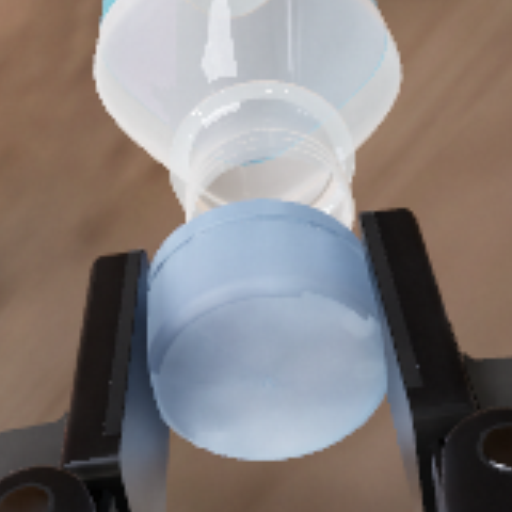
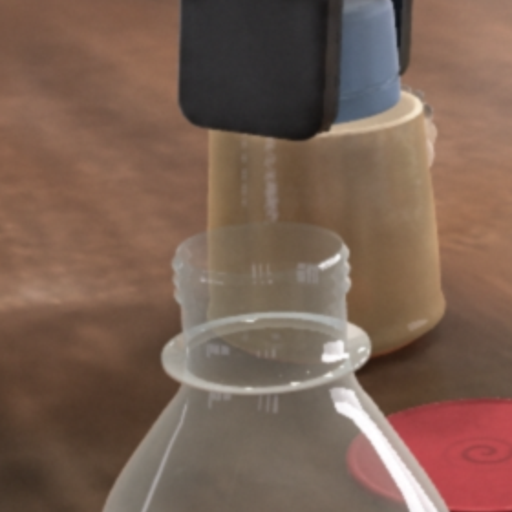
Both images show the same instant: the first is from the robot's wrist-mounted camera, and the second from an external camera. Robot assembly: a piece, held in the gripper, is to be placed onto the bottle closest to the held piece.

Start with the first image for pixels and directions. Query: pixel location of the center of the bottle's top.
[270, 222]

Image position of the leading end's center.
[259, 288]

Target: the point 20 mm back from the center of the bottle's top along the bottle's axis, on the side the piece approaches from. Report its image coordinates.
[283, 310]

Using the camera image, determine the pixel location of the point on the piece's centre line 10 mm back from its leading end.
[265, 344]

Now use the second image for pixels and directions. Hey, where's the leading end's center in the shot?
[297, 106]

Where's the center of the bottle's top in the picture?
[260, 250]

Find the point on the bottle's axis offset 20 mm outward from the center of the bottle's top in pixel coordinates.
[252, 122]

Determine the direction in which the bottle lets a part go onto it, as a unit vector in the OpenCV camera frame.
[0.03, 0.95, 0.31]

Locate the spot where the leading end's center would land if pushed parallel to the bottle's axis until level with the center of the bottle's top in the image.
[305, 247]

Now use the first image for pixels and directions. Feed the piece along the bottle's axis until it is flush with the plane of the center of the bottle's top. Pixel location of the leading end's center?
[248, 192]

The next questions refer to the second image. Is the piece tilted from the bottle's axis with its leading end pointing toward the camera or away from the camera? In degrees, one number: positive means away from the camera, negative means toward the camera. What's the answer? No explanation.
-1

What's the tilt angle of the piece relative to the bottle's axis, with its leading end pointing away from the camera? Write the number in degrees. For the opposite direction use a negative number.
-1

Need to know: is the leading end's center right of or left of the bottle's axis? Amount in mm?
7 mm right

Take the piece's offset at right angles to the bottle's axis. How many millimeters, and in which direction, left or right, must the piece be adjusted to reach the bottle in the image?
7 mm, left

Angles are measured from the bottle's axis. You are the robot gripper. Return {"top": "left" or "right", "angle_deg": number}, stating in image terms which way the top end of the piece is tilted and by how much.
{"top": "left", "angle_deg": 2}

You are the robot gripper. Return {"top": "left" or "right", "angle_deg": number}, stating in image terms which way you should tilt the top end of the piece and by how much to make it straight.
{"top": "right", "angle_deg": 2}

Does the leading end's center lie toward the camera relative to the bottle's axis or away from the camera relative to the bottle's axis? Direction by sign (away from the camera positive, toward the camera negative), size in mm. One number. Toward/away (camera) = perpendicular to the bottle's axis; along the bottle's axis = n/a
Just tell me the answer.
0
